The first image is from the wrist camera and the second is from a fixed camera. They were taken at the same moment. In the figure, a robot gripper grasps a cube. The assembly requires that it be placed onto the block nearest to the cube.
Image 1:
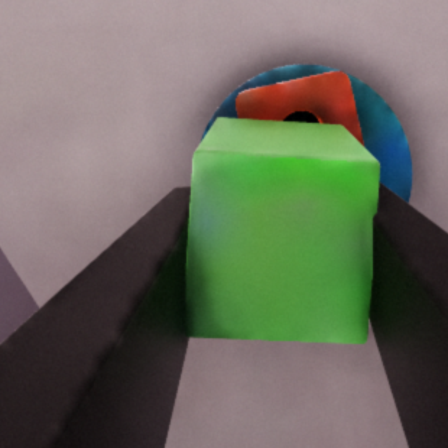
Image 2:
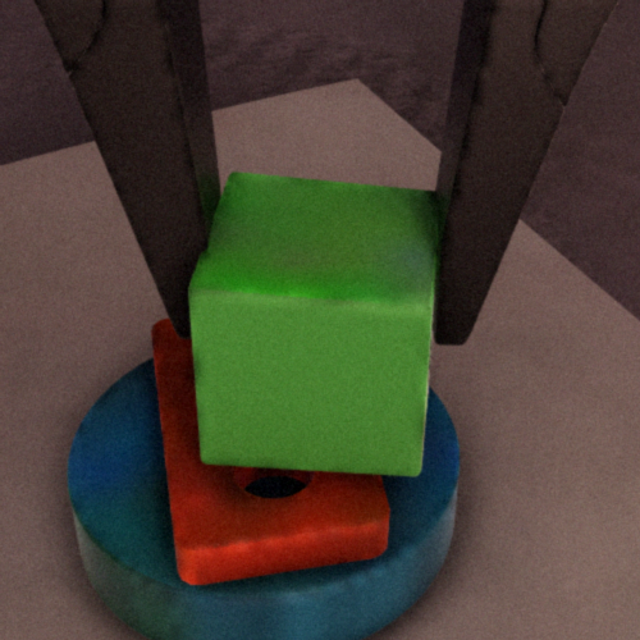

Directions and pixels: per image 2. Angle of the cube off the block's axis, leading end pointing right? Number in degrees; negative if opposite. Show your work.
Leading end at (324, 405)
20 mm back along its center line: (325, 282)
If it were straight, that would be at (323, 289)
The difference has a component of 1.6 px right
At about 8.28 px/mm, that's 1.6 / 8.28 = 0.2 mm
Its tail end leans asin(0.2 / 20) = 1° that way, so its leading end points left
Final answer: -1
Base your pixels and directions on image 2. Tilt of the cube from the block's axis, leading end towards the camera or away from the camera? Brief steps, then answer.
If it were straight, the cube would be seen about 46° from end-on
It's seen about 50° from end-on
Its tail end leans 50 - 46 = 4° away from the camera, so its leading end points towards the camera
Final answer: towards
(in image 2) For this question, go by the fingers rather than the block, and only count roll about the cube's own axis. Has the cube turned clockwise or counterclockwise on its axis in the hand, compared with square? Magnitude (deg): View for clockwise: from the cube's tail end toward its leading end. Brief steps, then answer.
Across its leading end, its midline runs from (219, 398) to (426, 412)
Square in the fingers, that would run from (218, 404) to (426, 406)
So it's rolled about 5° clockwise
Final answer: clockwise, 5 degrees
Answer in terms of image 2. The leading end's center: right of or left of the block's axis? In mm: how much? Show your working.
Leading end at (324, 405), block at (264, 412)
Gap along the axis ≈ 1.3 mm
Pushed straight on, it lands at (324, 412)
Its miss has a component of 59.8 px right
Scale that way ≈ 7.73 px/mm
Offset = 59.8 / 7.73 = 7.7 mm
Final answer: right, 7.7 mm
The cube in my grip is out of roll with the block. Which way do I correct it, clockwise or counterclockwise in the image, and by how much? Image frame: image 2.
Counterclockwise, by 16°.
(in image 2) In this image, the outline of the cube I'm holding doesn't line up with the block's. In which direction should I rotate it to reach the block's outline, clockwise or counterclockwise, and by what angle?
Counterclockwise, 16°.
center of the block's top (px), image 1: (311, 179)
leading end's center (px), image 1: (276, 183)
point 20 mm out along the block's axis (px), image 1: (326, 212)
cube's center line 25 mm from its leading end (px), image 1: (280, 243)
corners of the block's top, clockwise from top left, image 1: (231, 93), (348, 68), (392, 267), (273, 295)
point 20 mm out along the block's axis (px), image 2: (259, 296)
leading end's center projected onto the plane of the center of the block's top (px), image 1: (276, 182)
